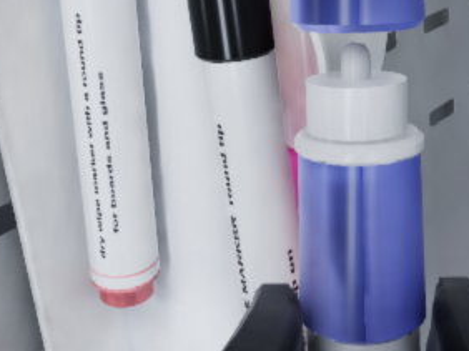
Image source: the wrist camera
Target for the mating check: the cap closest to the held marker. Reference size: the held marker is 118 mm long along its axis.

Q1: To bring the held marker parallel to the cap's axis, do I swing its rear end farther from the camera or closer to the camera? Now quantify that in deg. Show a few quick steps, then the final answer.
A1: Leading end at (355, 42)
30 mm back along its center line: (359, 258)
If it were straight, that would be at (360, 261)
The difference has a component of 2.7 px farther from the camera
At about 2.59 px/mm, that's 2.7 / 2.59 = 1.0 mm
Its rear end leans asin(1.0 / 30) = 2° that way, so its leading end points closer to the camera
Answer: closer, 2°
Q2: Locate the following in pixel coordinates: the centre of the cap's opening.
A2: (358, 27)
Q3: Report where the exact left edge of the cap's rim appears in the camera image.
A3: (300, 28)
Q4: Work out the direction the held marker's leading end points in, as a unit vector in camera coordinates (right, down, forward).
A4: [-0.03, -0.98, -0.17]
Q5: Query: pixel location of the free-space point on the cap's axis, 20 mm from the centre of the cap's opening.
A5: (361, 177)
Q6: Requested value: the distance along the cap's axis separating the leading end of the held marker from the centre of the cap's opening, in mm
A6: 2.0 mm
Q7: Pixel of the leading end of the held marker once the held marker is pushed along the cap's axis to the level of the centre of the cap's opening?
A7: (354, 26)
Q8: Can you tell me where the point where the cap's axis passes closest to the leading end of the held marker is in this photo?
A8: (358, 42)
